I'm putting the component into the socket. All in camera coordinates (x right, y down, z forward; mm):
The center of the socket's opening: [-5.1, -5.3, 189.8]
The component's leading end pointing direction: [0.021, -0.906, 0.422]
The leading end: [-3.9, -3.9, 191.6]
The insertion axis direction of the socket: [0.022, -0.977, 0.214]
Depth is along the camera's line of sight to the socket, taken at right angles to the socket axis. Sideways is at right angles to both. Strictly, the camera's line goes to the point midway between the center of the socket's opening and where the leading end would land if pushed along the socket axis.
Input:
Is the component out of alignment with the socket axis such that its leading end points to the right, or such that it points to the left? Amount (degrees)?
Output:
Right, 0.3°
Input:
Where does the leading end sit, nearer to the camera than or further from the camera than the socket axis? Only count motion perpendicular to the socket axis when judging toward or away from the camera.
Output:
Further
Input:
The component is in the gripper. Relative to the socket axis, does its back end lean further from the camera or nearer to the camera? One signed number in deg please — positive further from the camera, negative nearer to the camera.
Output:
-12.6
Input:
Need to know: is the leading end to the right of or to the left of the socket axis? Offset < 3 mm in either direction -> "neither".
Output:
neither
